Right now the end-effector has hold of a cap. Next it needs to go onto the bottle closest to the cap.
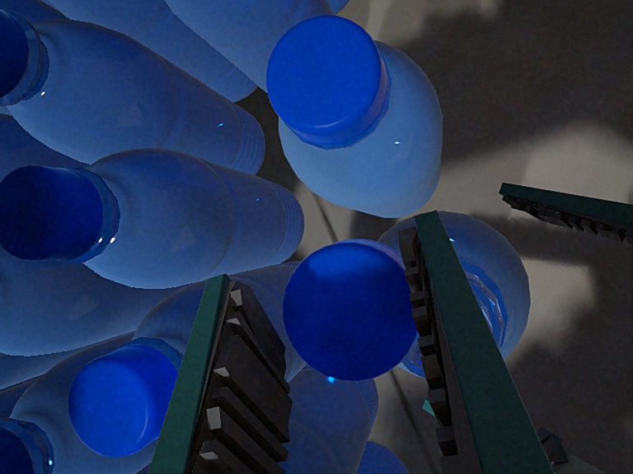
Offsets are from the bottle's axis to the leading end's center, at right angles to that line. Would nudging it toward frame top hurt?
Yes

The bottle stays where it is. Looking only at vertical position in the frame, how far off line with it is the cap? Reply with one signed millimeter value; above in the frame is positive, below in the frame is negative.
+5.5 mm

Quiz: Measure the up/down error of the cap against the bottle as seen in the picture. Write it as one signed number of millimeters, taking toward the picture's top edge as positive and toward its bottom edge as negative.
+5.5 mm

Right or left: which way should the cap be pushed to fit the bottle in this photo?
It should be pushed to the right.

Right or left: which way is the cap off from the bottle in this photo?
It's off to the left.

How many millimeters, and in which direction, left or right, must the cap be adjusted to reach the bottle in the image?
18.6 mm, right
